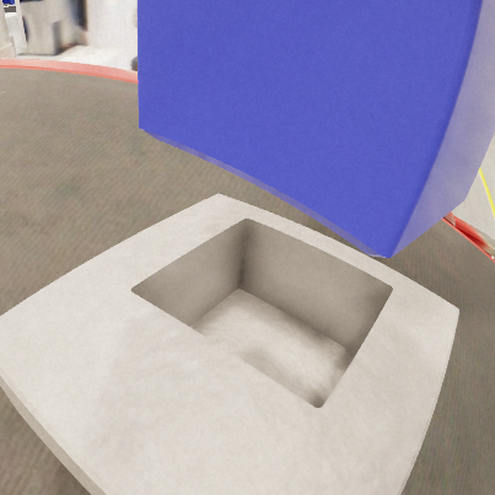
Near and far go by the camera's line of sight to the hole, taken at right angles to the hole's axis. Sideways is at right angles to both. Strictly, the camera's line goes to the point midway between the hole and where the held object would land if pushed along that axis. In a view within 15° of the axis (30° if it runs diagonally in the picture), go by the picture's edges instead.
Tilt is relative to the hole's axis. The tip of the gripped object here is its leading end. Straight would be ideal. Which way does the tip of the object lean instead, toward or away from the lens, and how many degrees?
Away from the lens, 2°

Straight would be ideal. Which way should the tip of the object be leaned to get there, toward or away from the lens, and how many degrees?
Toward the lens, 2°

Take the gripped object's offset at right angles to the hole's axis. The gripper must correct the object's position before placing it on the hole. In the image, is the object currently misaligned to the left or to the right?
To the right

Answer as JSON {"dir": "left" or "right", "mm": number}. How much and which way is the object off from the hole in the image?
{"dir": "right", "mm": 4}

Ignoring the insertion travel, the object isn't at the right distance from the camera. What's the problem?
It's too close to the camera.

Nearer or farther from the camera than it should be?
nearer

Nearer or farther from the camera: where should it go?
farther

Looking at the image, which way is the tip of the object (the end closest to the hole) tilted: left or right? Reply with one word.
left

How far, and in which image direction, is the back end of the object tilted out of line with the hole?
5° to the right

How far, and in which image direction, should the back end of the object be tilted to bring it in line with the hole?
5° to the left
